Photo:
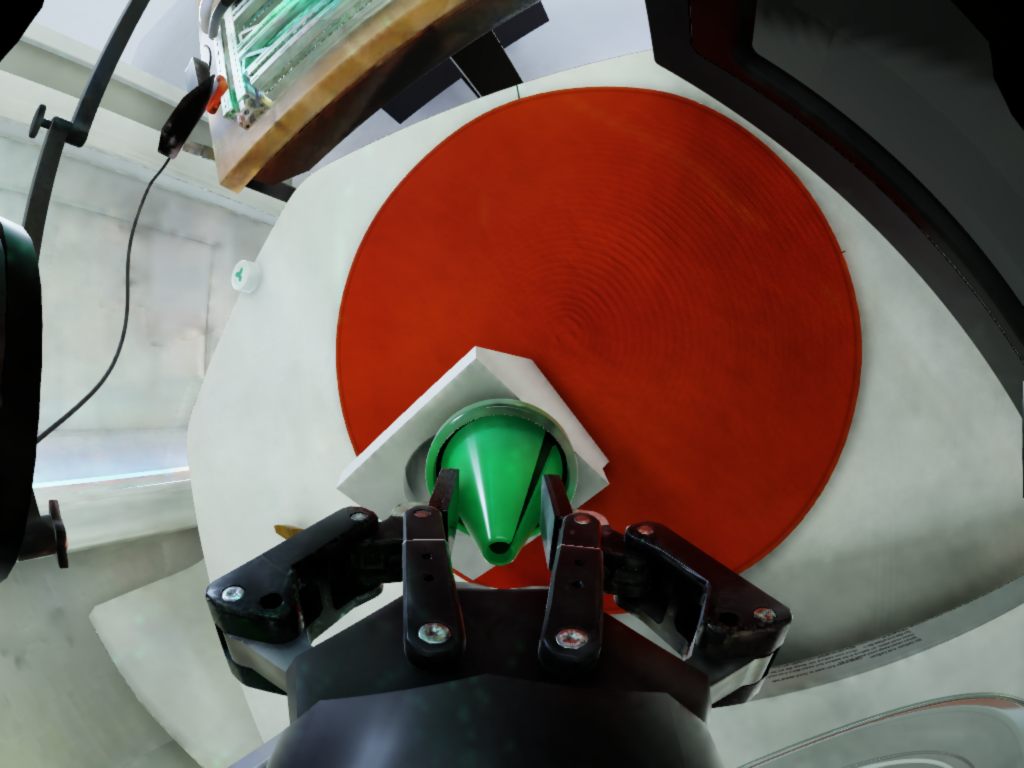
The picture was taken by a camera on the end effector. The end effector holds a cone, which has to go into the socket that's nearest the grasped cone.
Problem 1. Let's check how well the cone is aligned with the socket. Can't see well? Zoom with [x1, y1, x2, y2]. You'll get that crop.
[240, 200, 670, 630]
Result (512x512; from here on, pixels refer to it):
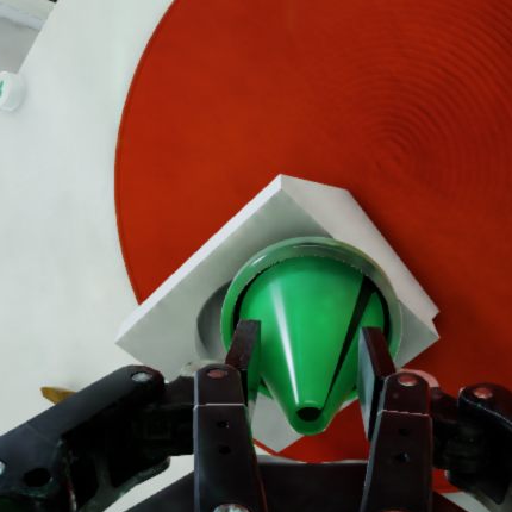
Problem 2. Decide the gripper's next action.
Tilt the cone's back end 5° right and 12° to the far side, pivoting on its leading end. Shift the cone 14.4 mm left and 15.2 mm to the far side. Then guide it straight in.
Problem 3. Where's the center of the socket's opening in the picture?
(278, 340)
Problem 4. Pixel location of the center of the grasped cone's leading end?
(311, 321)
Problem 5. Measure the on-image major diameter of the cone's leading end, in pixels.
175
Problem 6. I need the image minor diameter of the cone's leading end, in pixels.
159
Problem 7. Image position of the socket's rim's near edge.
(270, 268)
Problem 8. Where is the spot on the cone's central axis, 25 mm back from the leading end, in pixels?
(310, 349)
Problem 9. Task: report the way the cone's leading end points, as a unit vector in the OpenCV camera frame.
[-0.01, -0.23, 0.97]
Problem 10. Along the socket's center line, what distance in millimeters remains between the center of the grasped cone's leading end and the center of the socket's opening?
8.7 mm
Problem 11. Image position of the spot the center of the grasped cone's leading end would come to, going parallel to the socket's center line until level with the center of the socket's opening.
(309, 308)
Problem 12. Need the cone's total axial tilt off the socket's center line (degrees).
13
